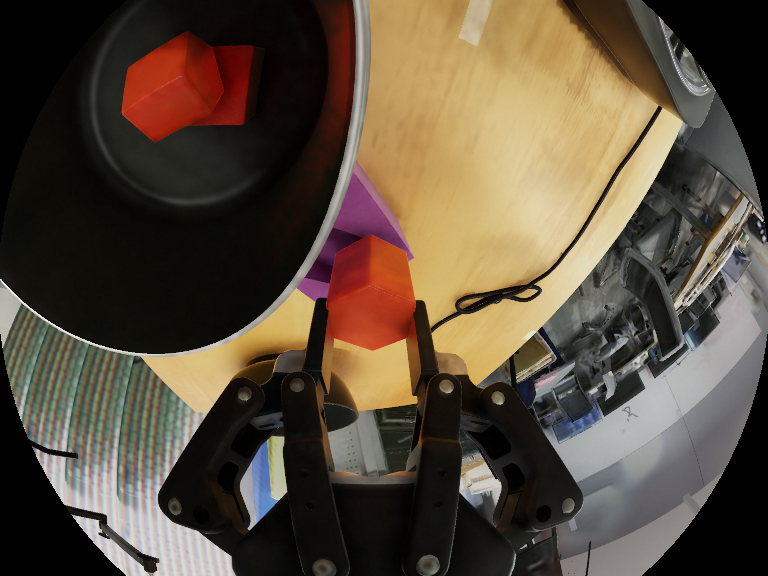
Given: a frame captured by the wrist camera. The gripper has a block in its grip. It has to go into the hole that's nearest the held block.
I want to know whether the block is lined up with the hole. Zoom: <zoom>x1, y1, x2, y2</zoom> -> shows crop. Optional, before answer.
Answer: <zoom>250, 150, 460, 360</zoom>
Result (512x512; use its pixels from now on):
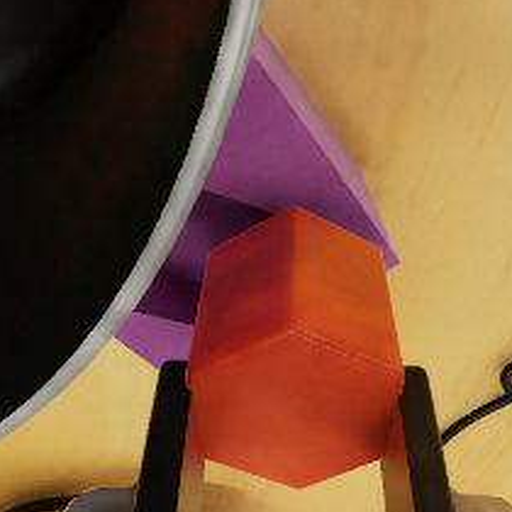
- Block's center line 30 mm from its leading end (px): (296, 381)
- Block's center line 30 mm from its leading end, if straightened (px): (323, 394)
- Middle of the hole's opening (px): (196, 263)
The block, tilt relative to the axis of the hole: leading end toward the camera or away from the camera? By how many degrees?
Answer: Away, 9°
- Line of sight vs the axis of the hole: 41°
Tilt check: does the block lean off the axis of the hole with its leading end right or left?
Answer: Right
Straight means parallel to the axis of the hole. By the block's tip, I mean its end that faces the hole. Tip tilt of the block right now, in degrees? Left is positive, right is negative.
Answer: -9°
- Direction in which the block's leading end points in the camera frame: [-0.04, -0.64, 0.77]
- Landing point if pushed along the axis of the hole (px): (290, 264)
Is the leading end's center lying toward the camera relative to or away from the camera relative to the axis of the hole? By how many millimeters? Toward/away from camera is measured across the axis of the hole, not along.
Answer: Away, 5.4 mm
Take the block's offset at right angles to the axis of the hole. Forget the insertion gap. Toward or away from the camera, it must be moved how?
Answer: Toward the camera
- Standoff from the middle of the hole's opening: 7.7 mm
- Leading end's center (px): (296, 287)
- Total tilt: 13°
